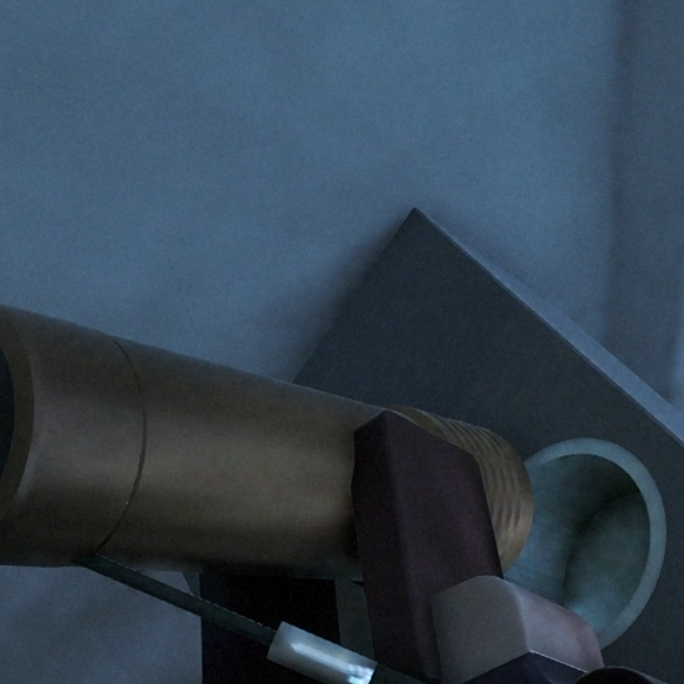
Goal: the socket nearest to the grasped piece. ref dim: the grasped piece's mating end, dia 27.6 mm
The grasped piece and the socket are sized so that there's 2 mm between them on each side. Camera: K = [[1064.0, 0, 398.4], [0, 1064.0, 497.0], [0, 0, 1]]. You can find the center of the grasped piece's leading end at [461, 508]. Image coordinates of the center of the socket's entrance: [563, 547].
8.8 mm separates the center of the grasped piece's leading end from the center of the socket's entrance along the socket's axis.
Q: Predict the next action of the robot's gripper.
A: Swing the grasped piece's tail end 7° up in the image and 12° farther from the camera, pivoting on its leading end. Move the grasped piece 15.6 mm closer to the camera. Then guide it straight in.
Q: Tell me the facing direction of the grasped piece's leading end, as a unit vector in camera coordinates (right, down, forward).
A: [0.58, 0.09, 0.81]
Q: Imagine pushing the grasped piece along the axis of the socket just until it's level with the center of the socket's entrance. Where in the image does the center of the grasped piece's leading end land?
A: [494, 522]
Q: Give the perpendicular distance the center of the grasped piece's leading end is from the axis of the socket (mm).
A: 15.7
